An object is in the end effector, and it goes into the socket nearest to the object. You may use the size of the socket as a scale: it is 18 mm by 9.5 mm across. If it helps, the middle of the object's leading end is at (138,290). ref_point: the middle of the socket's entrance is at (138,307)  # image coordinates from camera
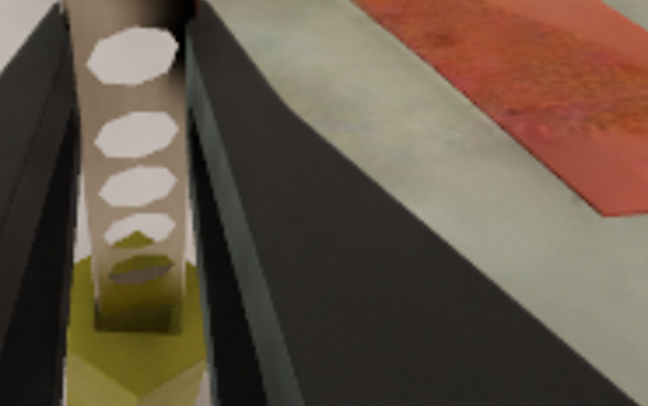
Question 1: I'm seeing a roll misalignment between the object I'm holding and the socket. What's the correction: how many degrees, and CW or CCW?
11° CW
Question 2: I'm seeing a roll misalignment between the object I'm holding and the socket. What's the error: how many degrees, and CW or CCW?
11° CCW
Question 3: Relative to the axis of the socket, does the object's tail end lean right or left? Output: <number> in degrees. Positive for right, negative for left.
-5
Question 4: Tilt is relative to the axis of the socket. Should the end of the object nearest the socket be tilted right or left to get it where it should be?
left
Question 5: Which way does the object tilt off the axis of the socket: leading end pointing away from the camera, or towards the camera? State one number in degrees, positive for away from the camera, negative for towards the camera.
0
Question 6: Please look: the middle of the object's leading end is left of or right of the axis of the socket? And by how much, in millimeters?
0.4 mm left
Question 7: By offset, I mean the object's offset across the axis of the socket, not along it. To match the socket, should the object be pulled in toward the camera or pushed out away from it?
Pulled in
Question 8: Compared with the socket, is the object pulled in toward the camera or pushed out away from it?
Pushed out
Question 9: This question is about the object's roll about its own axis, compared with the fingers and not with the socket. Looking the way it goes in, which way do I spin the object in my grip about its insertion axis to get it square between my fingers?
Clockwise
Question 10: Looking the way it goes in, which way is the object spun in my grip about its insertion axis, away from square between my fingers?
Counterclockwise
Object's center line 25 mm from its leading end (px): (135,229)
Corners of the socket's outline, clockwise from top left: (94,280), (181,284), (183,335), (92,331)
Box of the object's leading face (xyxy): [95, 264, 183, 317]
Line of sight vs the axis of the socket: 22°
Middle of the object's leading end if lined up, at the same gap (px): (139,300)
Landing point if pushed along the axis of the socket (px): (137,297)
